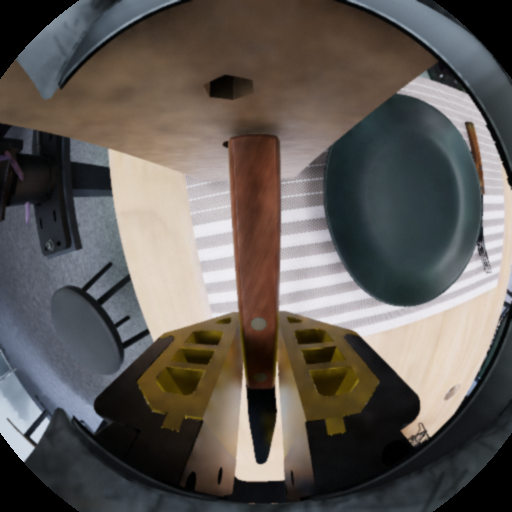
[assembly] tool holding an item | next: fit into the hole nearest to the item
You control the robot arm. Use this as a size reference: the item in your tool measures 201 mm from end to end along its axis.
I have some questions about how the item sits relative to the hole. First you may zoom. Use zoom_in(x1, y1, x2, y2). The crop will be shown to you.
zoom_in(110, 40, 350, 280)
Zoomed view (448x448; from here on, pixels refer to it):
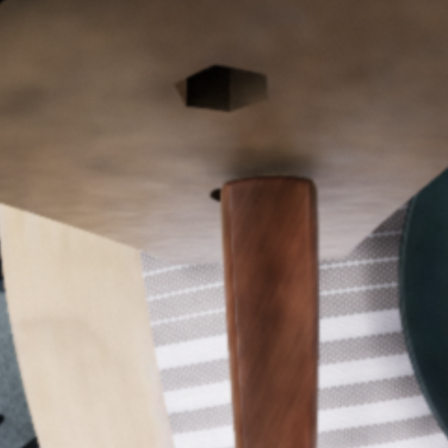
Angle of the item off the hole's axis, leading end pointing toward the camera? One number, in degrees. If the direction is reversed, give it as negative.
0
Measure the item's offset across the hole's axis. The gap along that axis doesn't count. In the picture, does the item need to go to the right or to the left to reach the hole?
It needs to go to the left.
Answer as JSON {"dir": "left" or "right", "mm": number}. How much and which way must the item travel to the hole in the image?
{"dir": "left", "mm": 2.8}
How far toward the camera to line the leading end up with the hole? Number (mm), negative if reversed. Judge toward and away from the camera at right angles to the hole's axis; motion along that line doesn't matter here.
-12.4
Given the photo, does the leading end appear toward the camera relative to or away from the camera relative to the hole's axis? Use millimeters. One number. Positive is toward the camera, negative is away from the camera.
+12.4
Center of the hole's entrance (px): (253, 194)
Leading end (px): (268, 176)
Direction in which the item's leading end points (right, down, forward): [-0.03, -0.97, -0.23]
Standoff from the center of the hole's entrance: 0.6 mm
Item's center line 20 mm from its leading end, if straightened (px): (271, 289)
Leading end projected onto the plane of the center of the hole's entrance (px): (268, 173)
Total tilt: 0°
